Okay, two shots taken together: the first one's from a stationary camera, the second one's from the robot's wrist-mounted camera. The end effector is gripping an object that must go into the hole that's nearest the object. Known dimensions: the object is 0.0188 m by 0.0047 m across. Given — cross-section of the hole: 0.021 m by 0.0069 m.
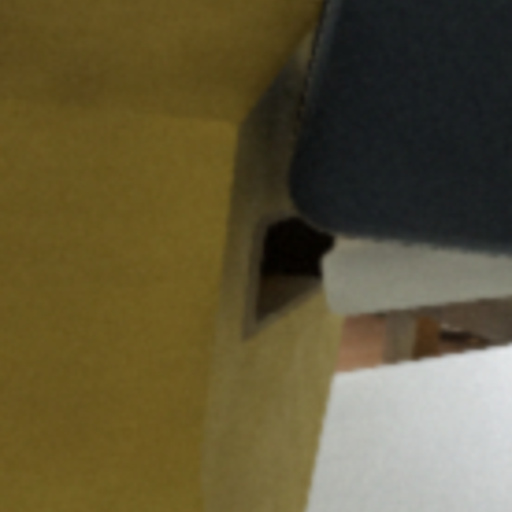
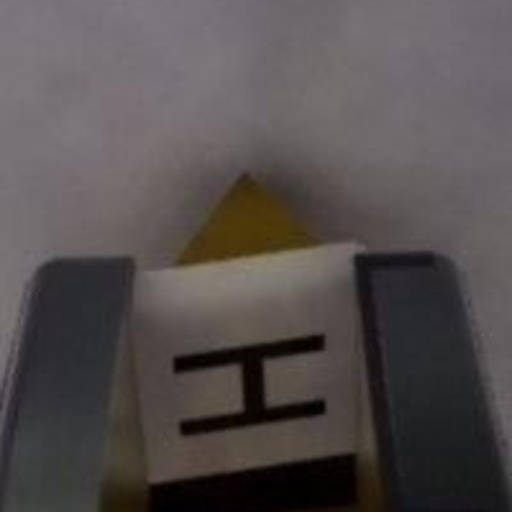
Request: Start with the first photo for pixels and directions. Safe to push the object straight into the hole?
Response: No. Tilt the object's rear end 11° toward the bottom of the picture and 8° to the far side, pivoting on its leading end. Twist it 8° clockwise, as seen from its rear end. Then push it straight in.
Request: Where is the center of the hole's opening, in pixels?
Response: [303, 255]
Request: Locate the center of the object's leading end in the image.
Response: [359, 253]
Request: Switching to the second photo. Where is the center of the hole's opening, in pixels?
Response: [258, 486]
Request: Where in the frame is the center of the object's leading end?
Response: [253, 449]
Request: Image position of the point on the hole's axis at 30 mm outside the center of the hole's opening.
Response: [196, 158]
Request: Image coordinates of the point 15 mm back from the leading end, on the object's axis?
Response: [245, 314]
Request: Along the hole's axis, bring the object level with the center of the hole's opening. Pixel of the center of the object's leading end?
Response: [261, 489]
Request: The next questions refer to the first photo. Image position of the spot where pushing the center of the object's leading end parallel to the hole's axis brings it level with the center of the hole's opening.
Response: [303, 250]
